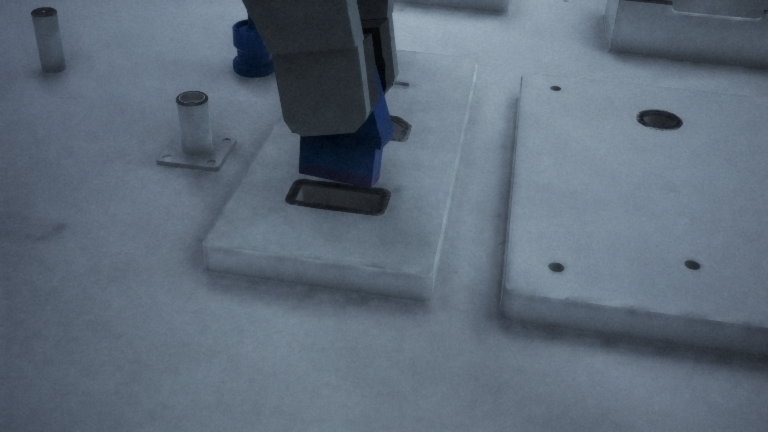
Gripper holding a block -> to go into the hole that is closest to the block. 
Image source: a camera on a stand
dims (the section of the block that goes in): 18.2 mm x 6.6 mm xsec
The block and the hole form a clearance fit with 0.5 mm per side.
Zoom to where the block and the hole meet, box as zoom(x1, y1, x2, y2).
zoom(240, 100, 390, 250)
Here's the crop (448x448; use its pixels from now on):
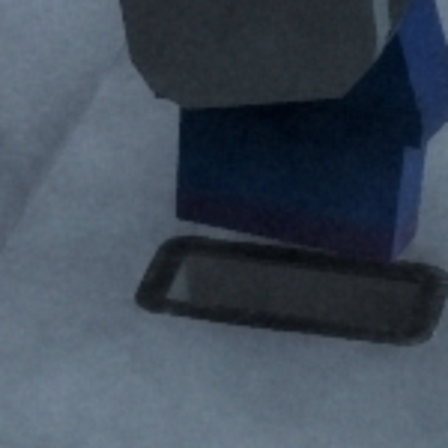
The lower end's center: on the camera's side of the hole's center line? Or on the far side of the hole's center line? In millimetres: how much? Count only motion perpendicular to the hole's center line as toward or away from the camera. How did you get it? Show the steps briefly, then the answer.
Lower end at (295, 227), hole at (293, 288)
Gap along the axis ≈ 4.8 mm
Pushed straight in, it lands at (295, 278)
Its miss has a component of 10.4 px away from the camera
Scale that way ≈ 6.79 px/mm
Offset = 10.4 / 6.79 = 1.5 mm
=> far side, 1.5 mm
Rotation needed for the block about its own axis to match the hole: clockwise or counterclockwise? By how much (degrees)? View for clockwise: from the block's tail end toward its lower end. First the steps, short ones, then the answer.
Across its lower end, its midline runs from (189, 205) to (404, 250)
Matched to the hole, that would run from (184, 210) to (408, 244)
So it's rolled about 8° clockwise
=> counterclockwise, 8°
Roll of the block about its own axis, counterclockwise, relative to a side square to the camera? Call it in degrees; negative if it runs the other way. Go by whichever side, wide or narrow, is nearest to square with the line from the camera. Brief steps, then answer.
Across its lower end, its midline runs from (189, 205) to (404, 250)
Square to the camera, that would run from (181, 217) to (409, 237)
So it's rolled about 17° clockwise
=> -17
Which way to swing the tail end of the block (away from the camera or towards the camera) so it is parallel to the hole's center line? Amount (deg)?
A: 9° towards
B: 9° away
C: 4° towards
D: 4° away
A
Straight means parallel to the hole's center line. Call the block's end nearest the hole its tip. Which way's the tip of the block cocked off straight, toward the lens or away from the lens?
Toward
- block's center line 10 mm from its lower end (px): (306, 107)
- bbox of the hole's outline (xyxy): [162, 249, 421, 329]
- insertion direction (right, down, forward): [-0.04, 0.83, 0.56]
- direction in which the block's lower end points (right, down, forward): [-0.10, 0.90, 0.42]
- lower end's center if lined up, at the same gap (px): (293, 237)
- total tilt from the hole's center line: 10°
